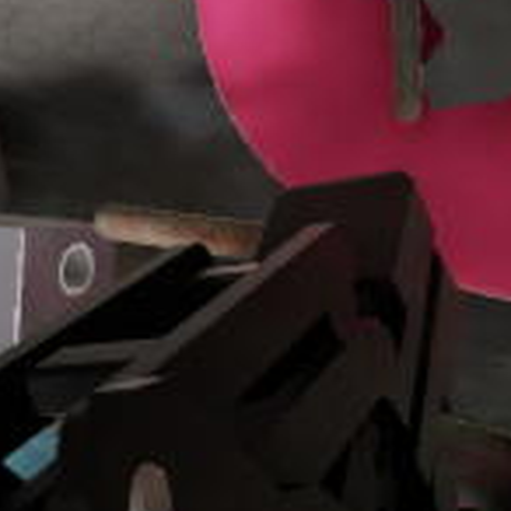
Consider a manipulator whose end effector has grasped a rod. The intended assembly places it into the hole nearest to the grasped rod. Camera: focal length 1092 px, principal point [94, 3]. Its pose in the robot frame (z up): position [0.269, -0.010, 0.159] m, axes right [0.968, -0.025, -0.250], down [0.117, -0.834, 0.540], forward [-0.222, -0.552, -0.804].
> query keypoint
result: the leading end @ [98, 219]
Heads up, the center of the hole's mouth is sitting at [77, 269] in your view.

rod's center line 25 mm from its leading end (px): [227, 236]
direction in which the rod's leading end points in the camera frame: [-0.70, 0.05, 0.71]
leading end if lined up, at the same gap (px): [101, 272]
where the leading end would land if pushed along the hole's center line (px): [74, 217]
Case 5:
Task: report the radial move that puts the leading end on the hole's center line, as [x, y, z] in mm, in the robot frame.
[1.3, -6.7, 4.2]
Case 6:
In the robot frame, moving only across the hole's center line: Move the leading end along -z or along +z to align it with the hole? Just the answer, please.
+z
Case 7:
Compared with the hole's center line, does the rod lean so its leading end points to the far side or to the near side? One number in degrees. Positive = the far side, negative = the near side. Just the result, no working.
8
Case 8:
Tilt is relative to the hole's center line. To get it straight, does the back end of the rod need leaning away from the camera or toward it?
Away from the camera
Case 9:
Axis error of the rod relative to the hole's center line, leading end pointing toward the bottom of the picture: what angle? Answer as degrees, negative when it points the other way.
-1
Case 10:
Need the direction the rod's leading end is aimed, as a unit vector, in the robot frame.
[-0.83, -0.42, -0.37]
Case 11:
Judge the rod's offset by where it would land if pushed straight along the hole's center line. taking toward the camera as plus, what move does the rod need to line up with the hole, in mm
-2 mm
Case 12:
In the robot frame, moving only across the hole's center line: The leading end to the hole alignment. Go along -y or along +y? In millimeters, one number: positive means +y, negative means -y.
-7
